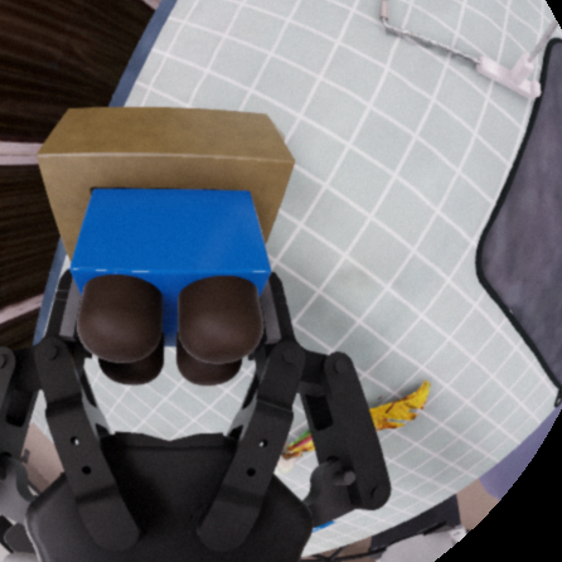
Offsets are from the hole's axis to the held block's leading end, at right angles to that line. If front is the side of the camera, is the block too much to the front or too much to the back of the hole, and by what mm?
Too much to the front, 4.2 mm.
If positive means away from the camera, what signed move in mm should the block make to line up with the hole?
+4.2 mm
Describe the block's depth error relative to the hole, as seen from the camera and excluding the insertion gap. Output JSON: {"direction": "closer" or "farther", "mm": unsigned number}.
{"direction": "closer", "mm": 4.2}
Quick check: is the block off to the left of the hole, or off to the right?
It's off to the right.
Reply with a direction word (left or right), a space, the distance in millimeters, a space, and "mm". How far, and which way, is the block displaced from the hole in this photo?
right 2.7 mm
